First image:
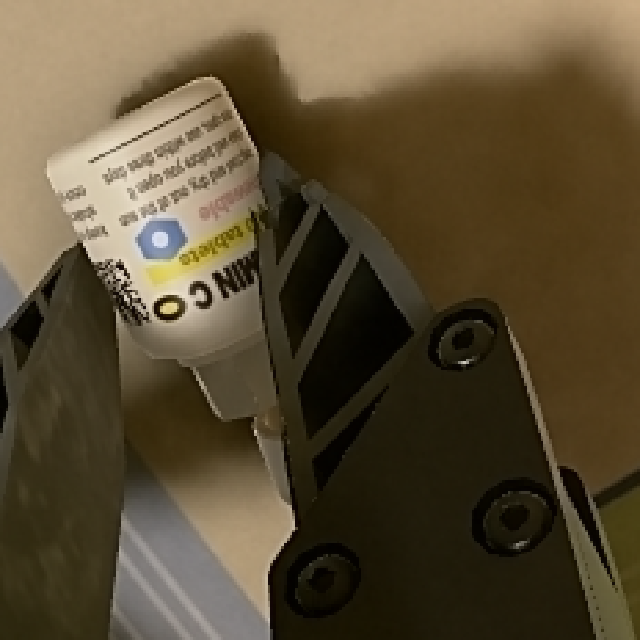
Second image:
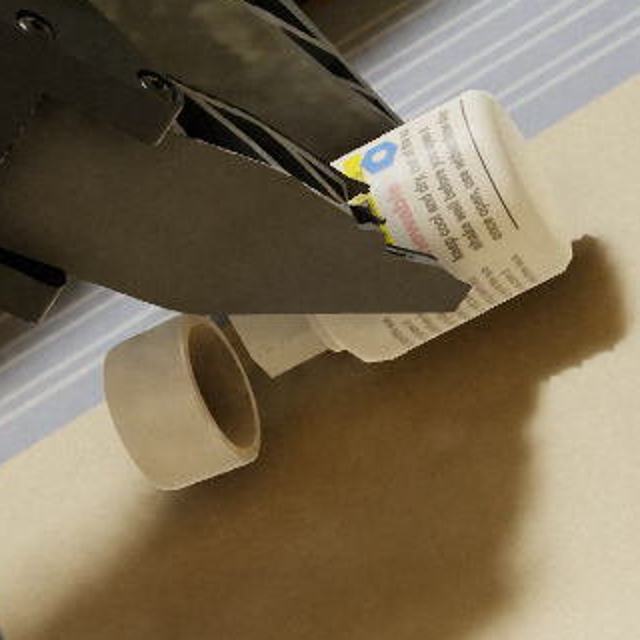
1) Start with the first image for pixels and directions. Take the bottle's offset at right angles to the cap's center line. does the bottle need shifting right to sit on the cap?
yes
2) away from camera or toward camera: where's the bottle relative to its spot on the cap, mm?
toward camera, 2 mm
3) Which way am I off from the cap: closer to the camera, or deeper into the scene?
Closer to the camera.
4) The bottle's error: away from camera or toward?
Toward the camera.
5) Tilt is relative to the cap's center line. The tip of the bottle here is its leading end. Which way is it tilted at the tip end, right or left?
right
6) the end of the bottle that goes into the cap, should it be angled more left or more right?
left
